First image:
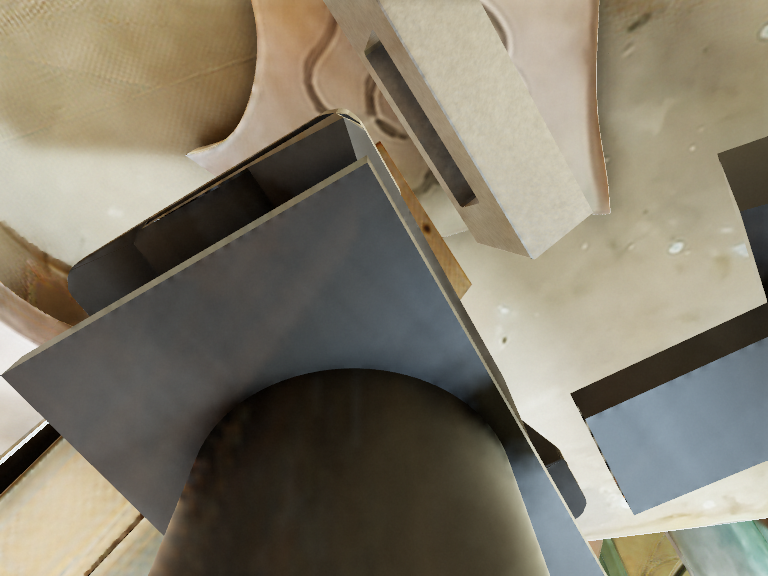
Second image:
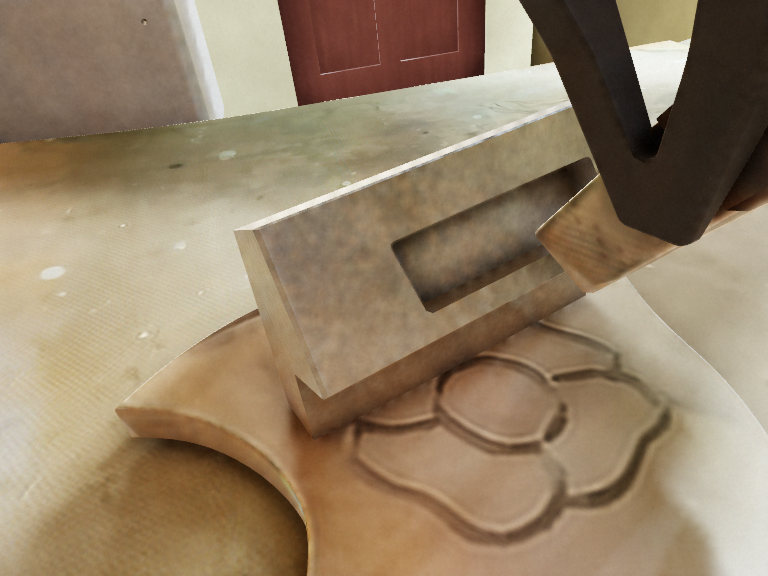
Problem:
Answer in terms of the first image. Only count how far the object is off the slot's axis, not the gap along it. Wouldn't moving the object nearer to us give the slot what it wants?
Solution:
Yes
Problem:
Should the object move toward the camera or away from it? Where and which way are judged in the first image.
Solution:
toward
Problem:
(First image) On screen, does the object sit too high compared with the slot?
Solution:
No
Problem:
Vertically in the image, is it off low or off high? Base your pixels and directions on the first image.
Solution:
Low
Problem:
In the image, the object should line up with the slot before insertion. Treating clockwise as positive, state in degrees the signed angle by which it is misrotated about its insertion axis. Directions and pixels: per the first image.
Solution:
+2°
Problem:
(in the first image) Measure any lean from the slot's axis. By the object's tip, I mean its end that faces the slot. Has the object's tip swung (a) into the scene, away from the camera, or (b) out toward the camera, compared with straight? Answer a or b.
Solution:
a
